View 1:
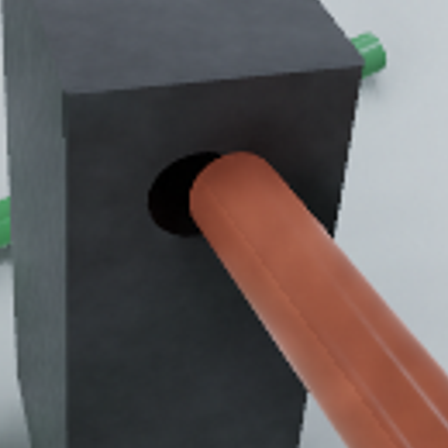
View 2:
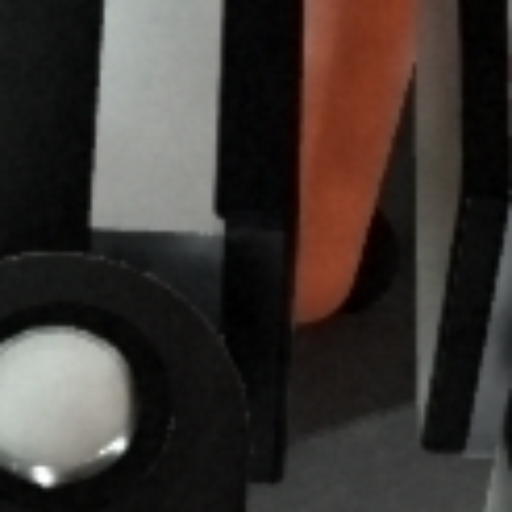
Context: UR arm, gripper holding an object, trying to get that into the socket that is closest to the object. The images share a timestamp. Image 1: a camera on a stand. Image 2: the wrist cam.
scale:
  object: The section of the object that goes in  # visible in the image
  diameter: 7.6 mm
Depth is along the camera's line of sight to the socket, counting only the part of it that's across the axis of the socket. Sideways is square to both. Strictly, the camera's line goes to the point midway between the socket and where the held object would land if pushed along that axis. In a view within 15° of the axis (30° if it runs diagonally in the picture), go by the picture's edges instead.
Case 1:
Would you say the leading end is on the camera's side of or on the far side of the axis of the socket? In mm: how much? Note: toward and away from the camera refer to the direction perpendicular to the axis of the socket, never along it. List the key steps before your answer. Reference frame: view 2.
View 2: leading end at (296, 264), socket at (334, 252)
View 1: leading end at (233, 194), socket at (197, 195)
Let g be the gap along the axis, d the offset away from view 2's camera, and s the offset to the right in view 2
s ≈ -2.2 mm
In view 2 it looks -1.2 mm out along the axis: 0.38 g + 0.93 d + 0.01 s = -1.2
In view 1 it looks 1.1 mm out along the axis: 0.62 g + 0.47 d - 0.63 s = 1.1
Solving: g = 0.7 mm, d = -1.6 mm
So: 1.6 mm to the camera's side
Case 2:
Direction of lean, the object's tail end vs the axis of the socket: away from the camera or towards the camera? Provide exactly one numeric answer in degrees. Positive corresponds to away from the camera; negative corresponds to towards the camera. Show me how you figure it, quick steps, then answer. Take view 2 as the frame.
If it were straight, the object would be seen about 22° from end-on
It's seen about 14° from end-on
Its tail end leans 22 - 14 = 8° towards the camera, so its leading end points away from the camera
So: -8
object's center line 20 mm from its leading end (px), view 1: (336, 329)
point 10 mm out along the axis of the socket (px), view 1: (231, 269)
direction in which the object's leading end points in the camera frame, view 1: [-0.18, -0.51, 0.84]
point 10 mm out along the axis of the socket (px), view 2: (347, 192)
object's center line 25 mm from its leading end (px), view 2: (317, 157)
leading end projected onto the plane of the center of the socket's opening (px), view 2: (295, 268)
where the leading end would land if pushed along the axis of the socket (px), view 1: (230, 189)
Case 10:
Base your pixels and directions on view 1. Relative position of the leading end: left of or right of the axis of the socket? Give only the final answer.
right
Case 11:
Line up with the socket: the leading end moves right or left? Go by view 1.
left
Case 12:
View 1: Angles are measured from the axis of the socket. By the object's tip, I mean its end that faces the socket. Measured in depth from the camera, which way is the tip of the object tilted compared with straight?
Away from the camera
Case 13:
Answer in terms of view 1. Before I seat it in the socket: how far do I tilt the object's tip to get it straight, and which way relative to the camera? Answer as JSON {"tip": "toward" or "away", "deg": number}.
{"tip": "toward", "deg": 5}
